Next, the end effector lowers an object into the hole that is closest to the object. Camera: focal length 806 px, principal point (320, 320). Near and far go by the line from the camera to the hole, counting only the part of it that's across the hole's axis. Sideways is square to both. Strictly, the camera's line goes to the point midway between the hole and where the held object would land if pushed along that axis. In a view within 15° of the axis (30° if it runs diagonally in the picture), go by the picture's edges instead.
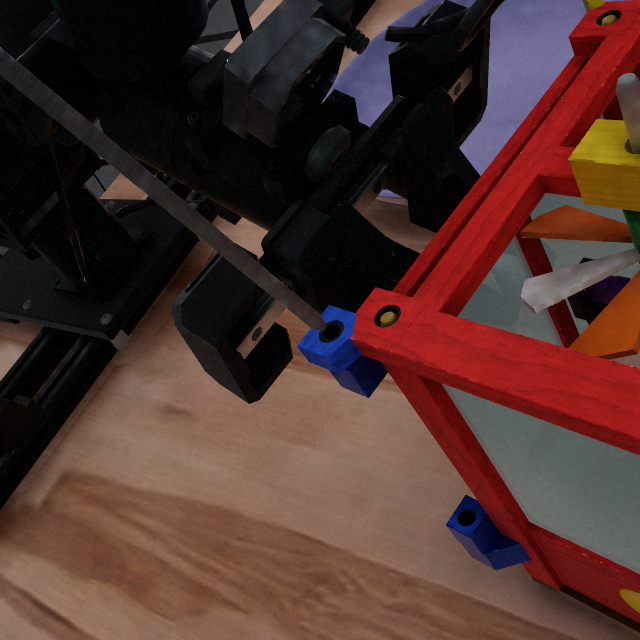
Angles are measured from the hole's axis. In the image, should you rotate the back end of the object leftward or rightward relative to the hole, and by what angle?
Rightward, 12°

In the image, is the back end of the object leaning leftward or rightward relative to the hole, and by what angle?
Leftward, 12°

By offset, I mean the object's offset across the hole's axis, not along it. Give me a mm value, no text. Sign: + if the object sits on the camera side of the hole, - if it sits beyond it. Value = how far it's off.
3

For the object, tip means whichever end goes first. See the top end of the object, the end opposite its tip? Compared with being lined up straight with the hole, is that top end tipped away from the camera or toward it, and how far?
Away from the camera, 8 degrees.
